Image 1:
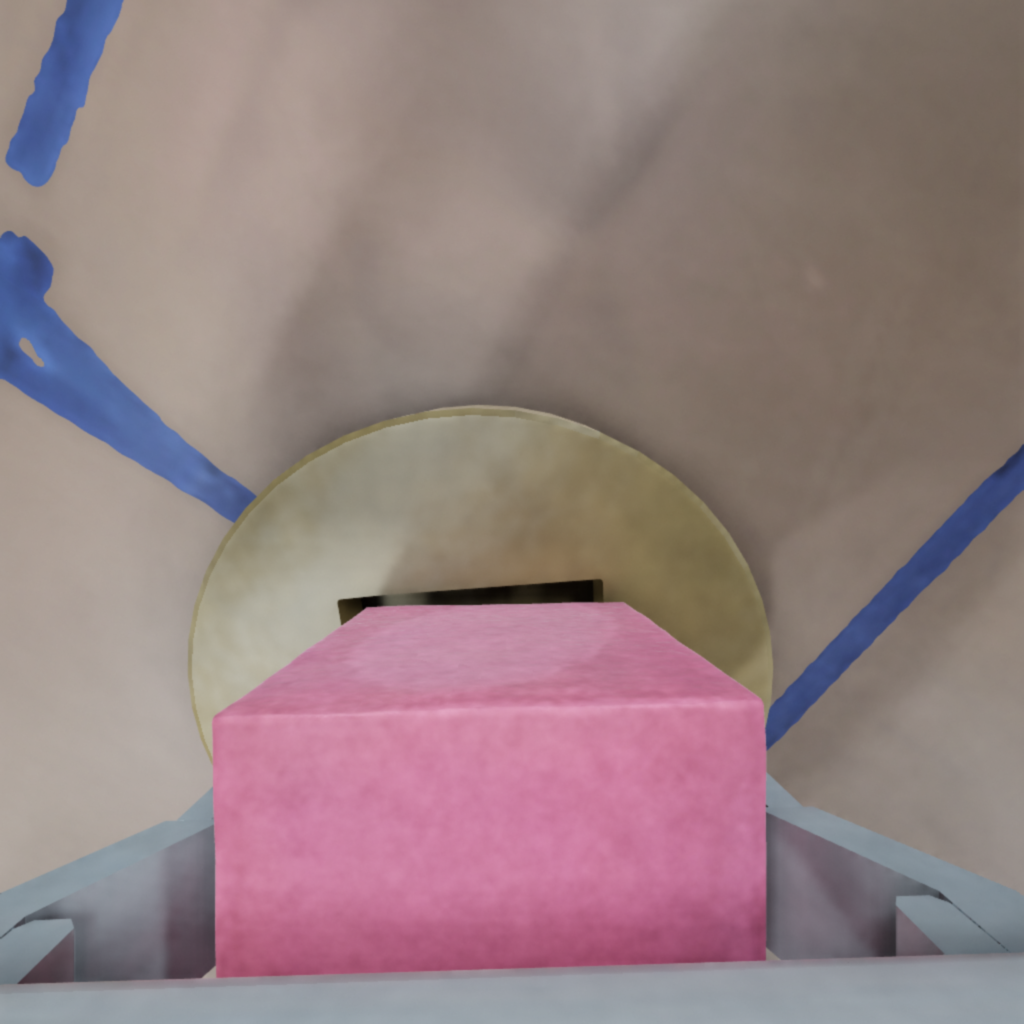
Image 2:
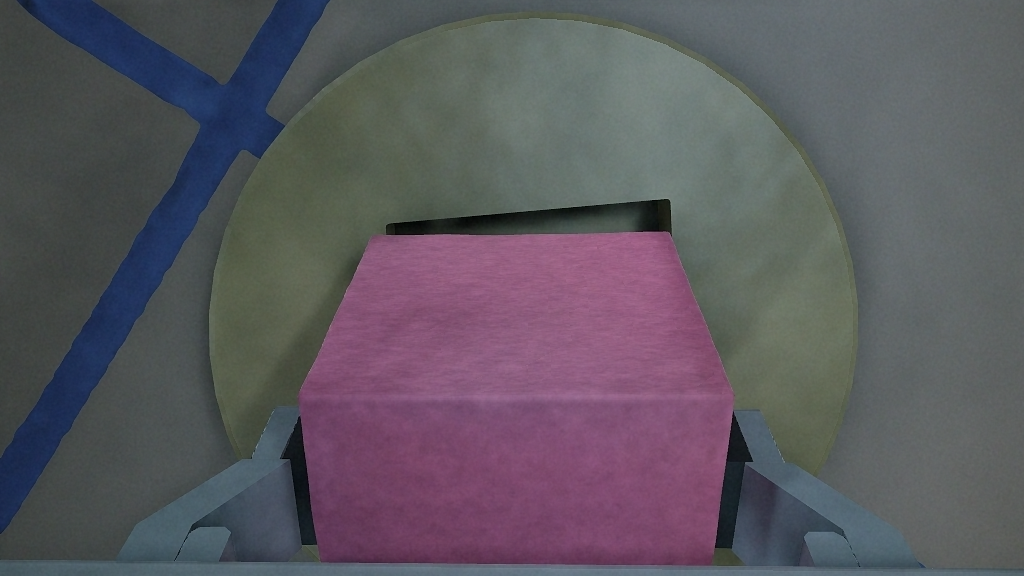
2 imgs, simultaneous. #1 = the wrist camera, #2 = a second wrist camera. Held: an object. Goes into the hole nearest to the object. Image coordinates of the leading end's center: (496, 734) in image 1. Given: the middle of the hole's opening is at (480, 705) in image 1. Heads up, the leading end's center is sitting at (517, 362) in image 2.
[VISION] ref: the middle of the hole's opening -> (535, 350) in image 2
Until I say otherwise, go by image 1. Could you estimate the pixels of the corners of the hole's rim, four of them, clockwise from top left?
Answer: (334, 598), (602, 578), (610, 800), (374, 815)
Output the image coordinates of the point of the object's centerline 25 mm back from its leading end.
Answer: (495, 800)
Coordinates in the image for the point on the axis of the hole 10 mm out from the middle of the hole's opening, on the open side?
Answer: (477, 734)
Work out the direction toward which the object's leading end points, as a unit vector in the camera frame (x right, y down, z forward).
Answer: [-0.02, 0.01, 1.00]
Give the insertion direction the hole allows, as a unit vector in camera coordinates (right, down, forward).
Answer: [0.00, -0.25, 0.97]
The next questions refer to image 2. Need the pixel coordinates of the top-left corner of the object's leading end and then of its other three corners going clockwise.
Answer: (365, 231), (669, 230), (649, 475), (387, 476)
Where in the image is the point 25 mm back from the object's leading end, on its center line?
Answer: (517, 432)
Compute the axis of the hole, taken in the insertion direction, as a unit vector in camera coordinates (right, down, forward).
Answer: [-0.02, -0.19, 0.98]
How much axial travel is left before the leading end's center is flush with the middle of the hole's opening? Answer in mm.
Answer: 10 mm
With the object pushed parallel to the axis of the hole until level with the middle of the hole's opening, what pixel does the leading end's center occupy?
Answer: (516, 349)
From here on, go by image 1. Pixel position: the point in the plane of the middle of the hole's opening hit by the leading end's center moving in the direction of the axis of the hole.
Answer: (498, 706)
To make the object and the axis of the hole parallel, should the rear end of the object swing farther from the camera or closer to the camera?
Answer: farther
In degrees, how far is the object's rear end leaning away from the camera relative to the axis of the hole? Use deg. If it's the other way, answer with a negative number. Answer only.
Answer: -15
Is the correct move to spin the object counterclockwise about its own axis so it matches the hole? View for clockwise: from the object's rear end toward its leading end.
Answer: yes
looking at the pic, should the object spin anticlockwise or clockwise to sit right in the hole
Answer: anticlockwise
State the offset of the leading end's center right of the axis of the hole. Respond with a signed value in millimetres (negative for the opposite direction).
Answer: 4
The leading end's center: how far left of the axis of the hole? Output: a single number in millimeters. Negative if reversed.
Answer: -4
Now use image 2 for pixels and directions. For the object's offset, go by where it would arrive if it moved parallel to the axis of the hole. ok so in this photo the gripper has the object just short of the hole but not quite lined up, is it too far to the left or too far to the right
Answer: too far to the left
